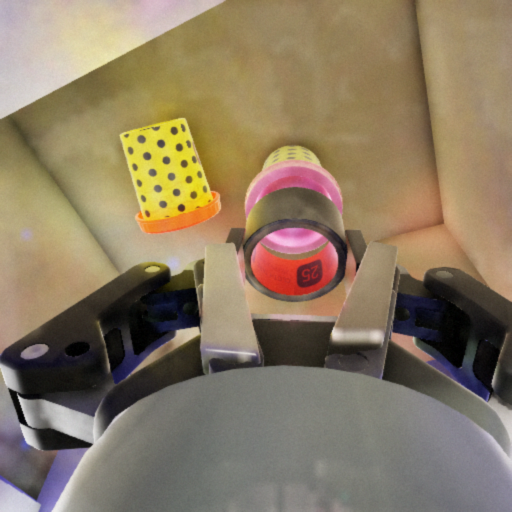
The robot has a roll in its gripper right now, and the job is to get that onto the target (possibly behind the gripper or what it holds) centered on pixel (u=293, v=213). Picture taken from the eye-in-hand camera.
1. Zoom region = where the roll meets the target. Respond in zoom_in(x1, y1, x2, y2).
zoom_in(210, 100, 400, 290)
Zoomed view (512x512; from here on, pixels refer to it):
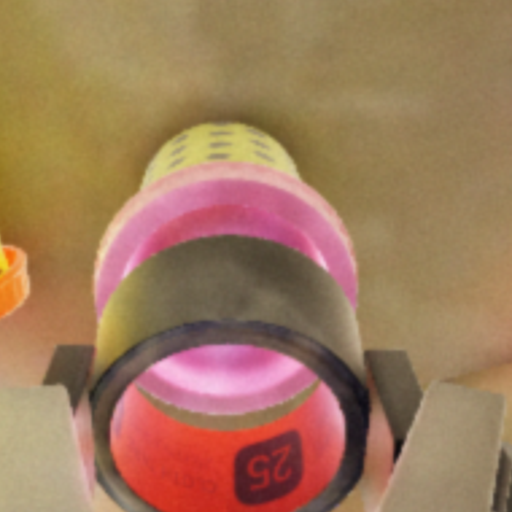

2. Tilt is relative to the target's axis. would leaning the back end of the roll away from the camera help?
no

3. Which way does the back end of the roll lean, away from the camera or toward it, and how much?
Away from the camera, 5 degrees.

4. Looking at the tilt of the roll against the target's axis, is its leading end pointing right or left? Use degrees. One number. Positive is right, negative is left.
1
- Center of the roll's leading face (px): (226, 348)
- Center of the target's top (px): (224, 307)
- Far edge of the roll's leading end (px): (230, 448)
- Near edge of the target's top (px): (220, 181)
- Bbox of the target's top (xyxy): [95, 183, 357, 416]
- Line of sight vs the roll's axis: 34°
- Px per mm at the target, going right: 5.3
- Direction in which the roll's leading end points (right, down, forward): [0.07, -0.62, 0.78]
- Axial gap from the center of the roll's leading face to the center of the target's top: 17.7 mm
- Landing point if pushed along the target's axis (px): (224, 303)
